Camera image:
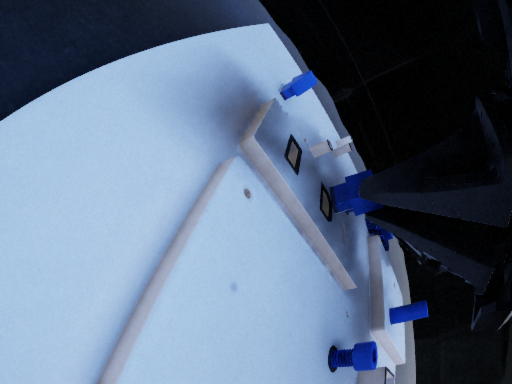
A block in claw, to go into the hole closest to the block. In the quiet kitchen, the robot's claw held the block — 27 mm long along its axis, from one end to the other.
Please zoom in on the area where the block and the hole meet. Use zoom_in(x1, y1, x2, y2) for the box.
zoom_in(290, 150, 390, 250)
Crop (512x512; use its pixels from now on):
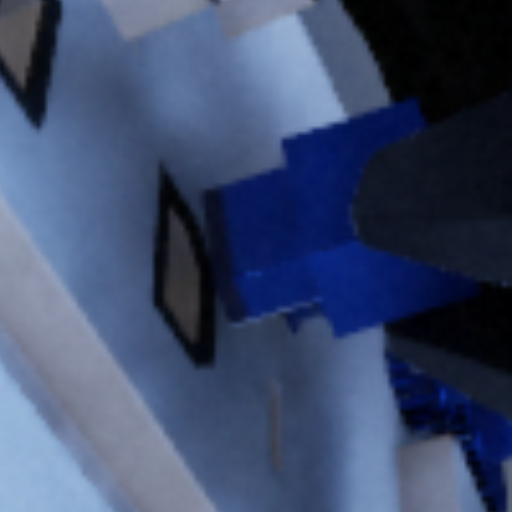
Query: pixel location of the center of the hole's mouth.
(187, 274)
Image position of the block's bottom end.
(218, 263)
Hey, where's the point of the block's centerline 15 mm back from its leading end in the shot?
(346, 223)
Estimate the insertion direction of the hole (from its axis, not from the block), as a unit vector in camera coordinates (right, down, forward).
[-0.79, 0.32, 0.52]
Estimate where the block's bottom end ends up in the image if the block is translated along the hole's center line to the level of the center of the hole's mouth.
(186, 273)
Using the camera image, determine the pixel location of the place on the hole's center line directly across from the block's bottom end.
(219, 263)
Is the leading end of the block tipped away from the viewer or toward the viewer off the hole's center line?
Toward
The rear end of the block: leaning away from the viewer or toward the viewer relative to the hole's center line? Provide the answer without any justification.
Away
